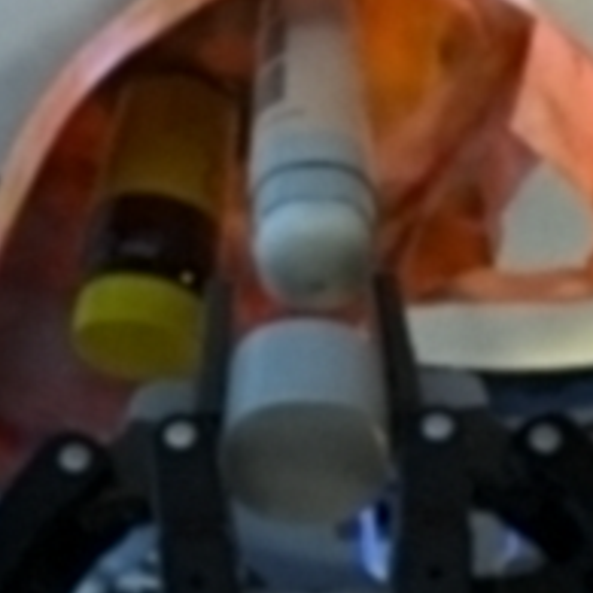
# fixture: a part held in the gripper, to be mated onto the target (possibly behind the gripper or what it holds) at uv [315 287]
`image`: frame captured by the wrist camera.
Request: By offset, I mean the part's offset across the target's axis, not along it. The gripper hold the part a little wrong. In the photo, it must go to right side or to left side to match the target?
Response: Right side
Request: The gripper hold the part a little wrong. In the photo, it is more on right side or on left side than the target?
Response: Left side
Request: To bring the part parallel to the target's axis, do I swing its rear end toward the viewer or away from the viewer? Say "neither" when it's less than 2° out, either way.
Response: away
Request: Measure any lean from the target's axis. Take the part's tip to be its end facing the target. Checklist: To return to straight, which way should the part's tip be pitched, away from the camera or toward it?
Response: The tip should be pitched 18° toward the camera.
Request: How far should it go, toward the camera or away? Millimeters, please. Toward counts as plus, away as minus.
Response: +3.9 mm
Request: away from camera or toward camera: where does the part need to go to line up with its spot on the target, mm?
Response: toward camera, 3.9 mm
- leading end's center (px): (307, 394)
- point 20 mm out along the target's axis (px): (316, 366)
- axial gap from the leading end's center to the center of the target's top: 24.8 mm
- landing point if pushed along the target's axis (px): (305, 296)
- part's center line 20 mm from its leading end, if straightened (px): (308, 482)
